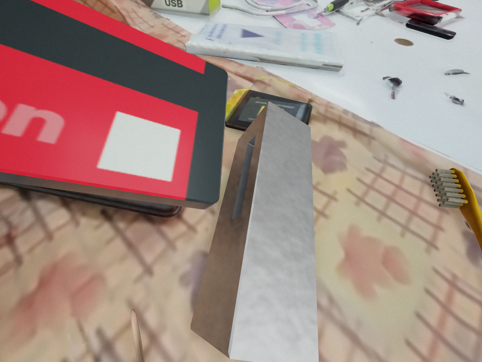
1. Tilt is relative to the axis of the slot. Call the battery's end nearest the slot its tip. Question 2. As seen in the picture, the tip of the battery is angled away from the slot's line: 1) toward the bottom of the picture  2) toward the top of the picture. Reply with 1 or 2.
2

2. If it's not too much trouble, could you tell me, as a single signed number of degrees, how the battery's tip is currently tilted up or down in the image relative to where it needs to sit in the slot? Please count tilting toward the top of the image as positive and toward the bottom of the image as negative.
+10°

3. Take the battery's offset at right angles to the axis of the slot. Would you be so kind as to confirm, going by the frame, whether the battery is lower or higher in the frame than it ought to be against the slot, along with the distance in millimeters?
Higher, 7.8 mm

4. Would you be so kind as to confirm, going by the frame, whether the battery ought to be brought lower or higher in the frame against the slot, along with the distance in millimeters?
Lower, 7.8 mm

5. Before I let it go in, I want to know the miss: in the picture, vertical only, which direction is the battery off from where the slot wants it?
Up

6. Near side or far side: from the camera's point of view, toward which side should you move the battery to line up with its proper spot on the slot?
Far side

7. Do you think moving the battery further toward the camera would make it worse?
Yes

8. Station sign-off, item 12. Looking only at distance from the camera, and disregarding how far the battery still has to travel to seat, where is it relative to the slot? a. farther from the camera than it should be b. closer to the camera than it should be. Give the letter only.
b

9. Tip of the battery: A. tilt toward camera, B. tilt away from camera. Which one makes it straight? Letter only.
A
